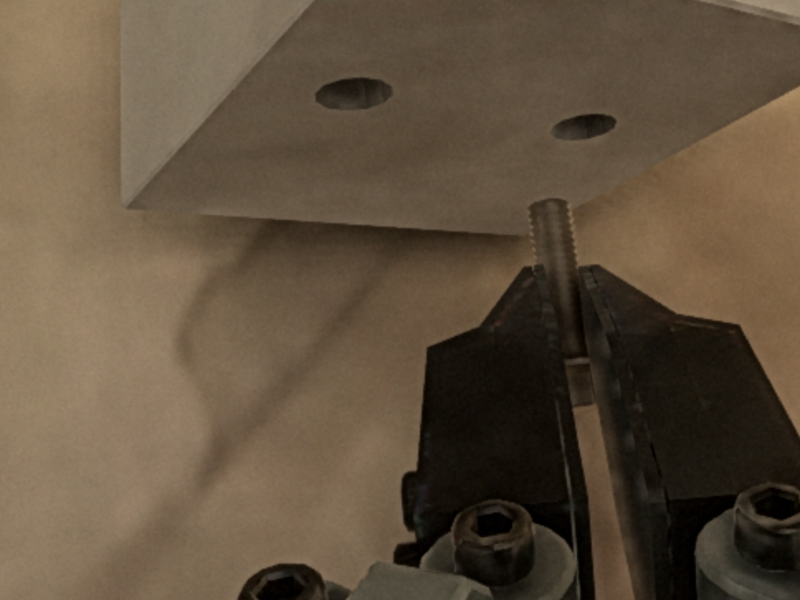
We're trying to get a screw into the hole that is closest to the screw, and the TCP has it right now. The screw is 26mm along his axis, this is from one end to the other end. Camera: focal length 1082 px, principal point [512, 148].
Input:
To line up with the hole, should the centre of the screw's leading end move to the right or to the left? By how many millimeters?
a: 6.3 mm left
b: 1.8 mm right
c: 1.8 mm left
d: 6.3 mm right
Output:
d
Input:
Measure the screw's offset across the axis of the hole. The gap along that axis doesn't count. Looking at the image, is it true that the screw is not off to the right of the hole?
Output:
Yes
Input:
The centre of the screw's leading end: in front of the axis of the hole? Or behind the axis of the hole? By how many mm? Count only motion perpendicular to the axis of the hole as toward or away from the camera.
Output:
In front, 3.1 mm
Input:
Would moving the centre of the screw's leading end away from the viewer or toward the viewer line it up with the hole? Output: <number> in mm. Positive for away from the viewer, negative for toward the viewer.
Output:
3.1
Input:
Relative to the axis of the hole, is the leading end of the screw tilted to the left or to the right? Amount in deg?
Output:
Right, 1°
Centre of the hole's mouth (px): [583, 127]
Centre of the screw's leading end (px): [548, 204]
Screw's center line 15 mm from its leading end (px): [564, 317]
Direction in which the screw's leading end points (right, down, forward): [-0.13, -0.93, 0.35]
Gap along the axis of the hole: 10.9 mm
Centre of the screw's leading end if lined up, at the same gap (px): [596, 203]
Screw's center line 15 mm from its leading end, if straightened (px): [566, 317]
